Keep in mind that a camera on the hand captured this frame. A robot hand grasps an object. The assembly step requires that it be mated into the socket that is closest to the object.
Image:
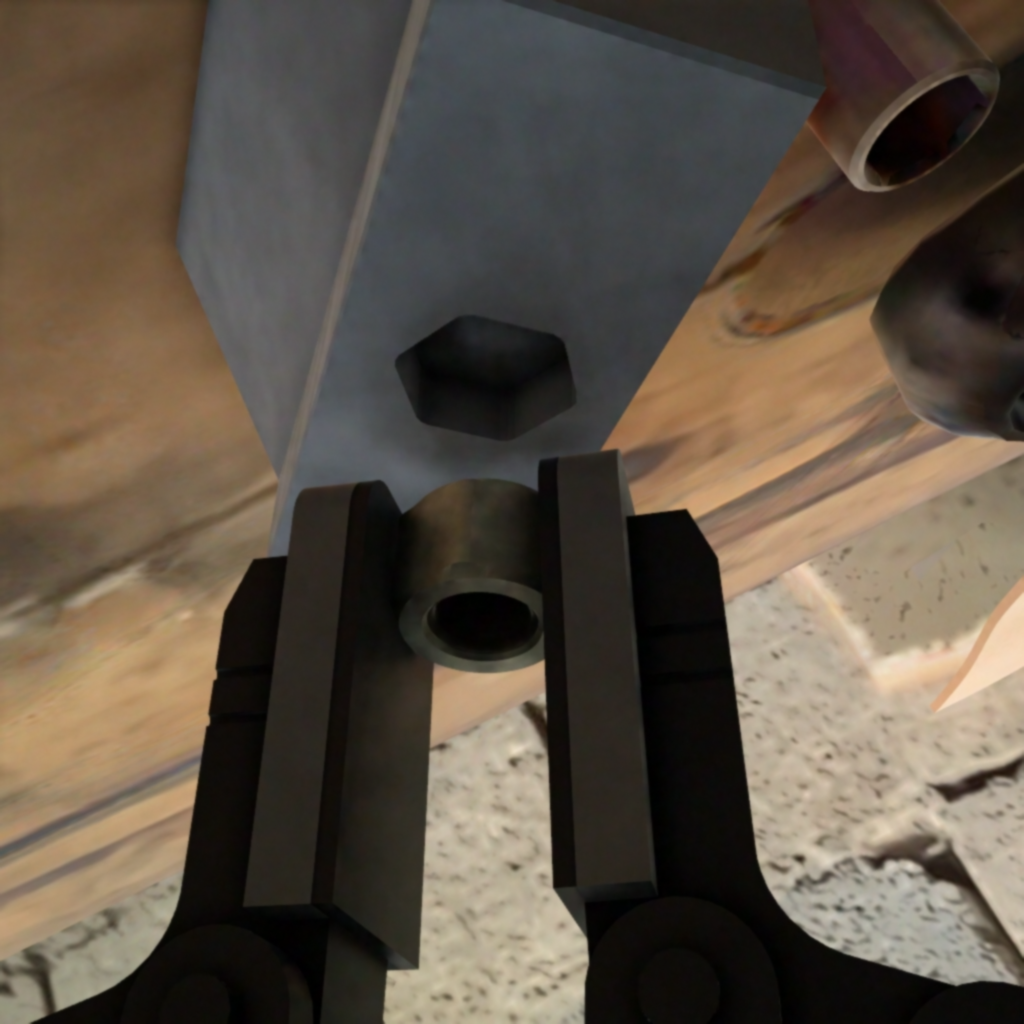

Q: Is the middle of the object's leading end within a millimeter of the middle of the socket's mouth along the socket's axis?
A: No
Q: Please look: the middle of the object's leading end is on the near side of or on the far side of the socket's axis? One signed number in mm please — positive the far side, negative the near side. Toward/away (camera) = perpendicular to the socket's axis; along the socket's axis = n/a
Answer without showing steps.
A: +8.4
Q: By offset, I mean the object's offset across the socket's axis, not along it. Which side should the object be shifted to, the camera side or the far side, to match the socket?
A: The camera side, 8.4 mm.
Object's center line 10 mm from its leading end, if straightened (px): x=483, y=623
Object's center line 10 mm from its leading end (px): x=482, y=618
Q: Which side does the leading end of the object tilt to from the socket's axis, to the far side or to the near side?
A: Far side
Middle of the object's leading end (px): x=487, y=530
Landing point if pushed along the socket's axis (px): x=491, y=438
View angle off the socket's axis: 48.3°
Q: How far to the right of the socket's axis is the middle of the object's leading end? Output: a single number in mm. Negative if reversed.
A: +0.6
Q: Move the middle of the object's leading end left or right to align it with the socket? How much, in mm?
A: 0.6 mm left
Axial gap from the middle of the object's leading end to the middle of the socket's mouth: 11.0 mm
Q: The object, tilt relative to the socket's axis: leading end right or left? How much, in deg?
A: 0.6° right
